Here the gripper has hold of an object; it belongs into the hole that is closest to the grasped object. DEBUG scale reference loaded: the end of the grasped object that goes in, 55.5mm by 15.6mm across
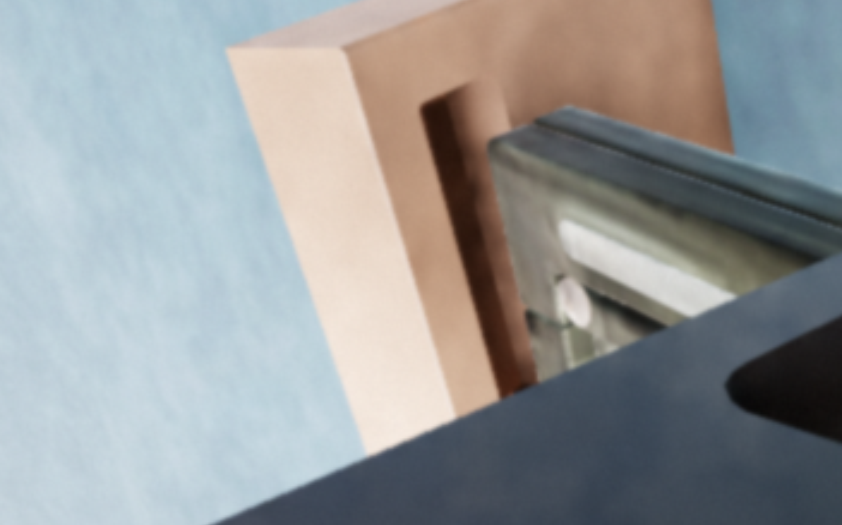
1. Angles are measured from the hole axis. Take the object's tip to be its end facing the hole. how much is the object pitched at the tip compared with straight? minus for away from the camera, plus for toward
-13°
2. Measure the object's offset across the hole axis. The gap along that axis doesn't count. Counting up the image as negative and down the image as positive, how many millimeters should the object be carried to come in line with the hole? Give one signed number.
-2.2 mm
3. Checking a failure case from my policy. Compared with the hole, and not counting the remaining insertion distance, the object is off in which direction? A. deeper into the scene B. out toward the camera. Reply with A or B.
A
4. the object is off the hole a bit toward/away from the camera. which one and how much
away, 7.7 mm
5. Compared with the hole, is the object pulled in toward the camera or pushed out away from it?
Pushed out
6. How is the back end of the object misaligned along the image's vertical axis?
Tilted down
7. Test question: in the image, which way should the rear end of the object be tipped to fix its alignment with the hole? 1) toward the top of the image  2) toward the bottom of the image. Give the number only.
1
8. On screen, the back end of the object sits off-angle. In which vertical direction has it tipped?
Down
